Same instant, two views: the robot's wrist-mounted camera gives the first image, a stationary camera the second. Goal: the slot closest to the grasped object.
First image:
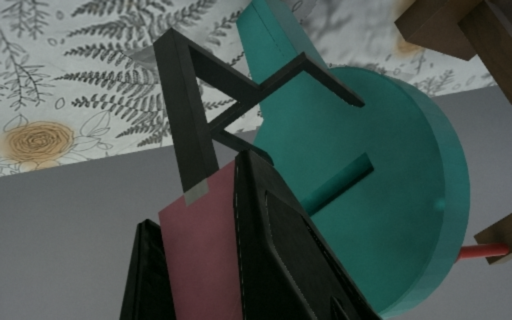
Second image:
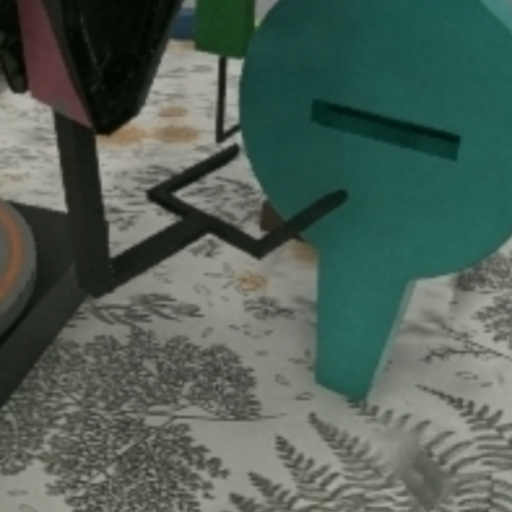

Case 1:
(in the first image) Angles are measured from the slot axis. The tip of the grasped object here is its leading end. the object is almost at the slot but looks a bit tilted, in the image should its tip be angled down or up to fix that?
its tip should be angled up.
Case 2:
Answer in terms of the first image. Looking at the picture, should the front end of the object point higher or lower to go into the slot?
higher
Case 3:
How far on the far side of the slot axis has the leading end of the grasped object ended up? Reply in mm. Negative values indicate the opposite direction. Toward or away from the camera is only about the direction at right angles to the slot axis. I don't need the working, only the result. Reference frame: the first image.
-9.5
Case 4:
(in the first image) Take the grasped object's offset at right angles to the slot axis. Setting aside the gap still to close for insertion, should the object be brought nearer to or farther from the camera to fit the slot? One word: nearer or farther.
farther
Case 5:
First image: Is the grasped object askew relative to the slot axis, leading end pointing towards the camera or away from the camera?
Away
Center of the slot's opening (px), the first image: [326, 193]
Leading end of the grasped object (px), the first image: [314, 134]
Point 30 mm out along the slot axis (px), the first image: [275, 189]
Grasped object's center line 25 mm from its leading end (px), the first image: [275, 110]
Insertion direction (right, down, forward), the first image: [0.73, 0.08, 0.67]
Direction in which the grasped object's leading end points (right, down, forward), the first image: [0.62, 0.31, 0.73]
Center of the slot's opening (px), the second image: [383, 129]
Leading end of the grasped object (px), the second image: [288, 170]
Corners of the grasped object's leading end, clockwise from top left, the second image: [235, 142], [347, 190], [346, 200], [236, 152]
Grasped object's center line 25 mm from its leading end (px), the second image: [233, 203]
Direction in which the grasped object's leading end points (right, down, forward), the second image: [0.73, -0.33, 0.61]
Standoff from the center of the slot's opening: 22.2 mm
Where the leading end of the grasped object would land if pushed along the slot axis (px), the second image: [318, 147]
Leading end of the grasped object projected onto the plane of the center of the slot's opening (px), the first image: [351, 141]
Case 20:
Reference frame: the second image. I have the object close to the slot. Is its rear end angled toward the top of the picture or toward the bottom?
Bottom
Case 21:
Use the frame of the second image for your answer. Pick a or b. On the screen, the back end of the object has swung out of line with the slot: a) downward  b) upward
a
